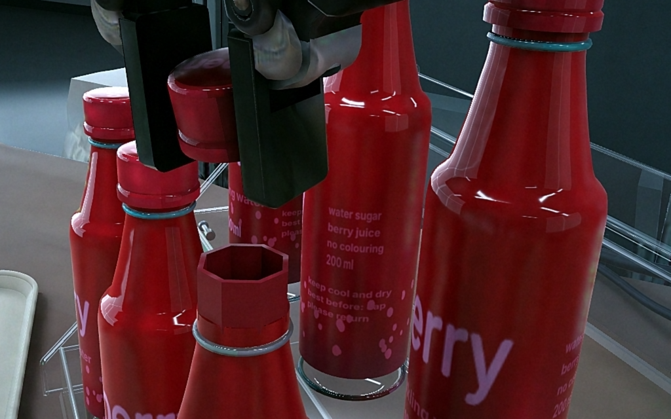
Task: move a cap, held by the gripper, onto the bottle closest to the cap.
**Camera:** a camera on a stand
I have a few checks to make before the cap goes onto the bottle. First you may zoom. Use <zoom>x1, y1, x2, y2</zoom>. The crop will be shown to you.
<zoom>100, 0, 420, 320</zoom>
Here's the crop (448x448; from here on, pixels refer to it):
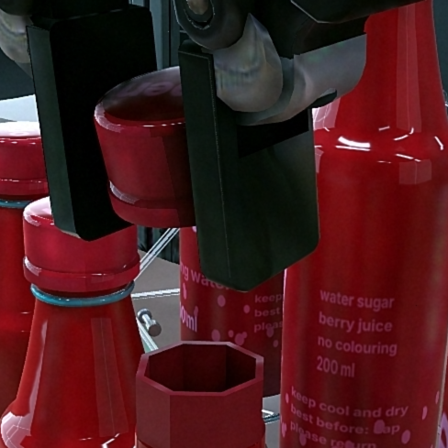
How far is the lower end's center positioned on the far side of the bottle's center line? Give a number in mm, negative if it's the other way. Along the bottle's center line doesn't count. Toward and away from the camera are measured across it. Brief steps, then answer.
Lower end at x=197, y=186, bottle at x=201, y=367
Gap along the axis ≈ 33.3 mm
Pushed straight on, it lands at x=196, y=363
Its miss has a component of 3.9 px to the far side
Scale that way ≈ 2.4 px/mm
Offset = 3.9 / 2.4 = 1.6 mm
So: 1.6
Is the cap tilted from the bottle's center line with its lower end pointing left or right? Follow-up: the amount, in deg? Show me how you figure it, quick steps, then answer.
Lower end at x=197, y=186
10 mm back along its center line: x=185, y=132
If it were straight, that would be at x=197, y=128
The difference has a component of 11.6 px left
At about 6.08 px/mm, that's 11.6 / 6.08 = 1.9 mm
Its tail end leans asin(1.9 / 10) = 11° that way, so its lower end points right
So: 11 degrees right
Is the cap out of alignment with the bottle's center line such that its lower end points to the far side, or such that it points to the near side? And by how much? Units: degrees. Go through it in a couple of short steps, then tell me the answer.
Lower end at x=197, y=186
10 mm back along its center line: x=185, y=132
If it were straight, that would be at x=197, y=128
The difference has a component of 2.2 px to the near side
At about 1.4 px/mm, that's 2.2 / 1.4 = 1.6 mm
Its tail end leans asin(1.6 / 10) = 9° that way, so its lower end points to the far side
So: 9 degrees to the far side
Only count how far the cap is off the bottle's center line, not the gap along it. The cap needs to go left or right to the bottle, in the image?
Right
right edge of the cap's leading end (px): x=282, y=173
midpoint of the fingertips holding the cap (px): x=185, y=235
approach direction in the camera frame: [-0.05, 0.93, 0.37]
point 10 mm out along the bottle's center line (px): x=201, y=316
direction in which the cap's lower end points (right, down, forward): [0.12, 0.84, 0.53]
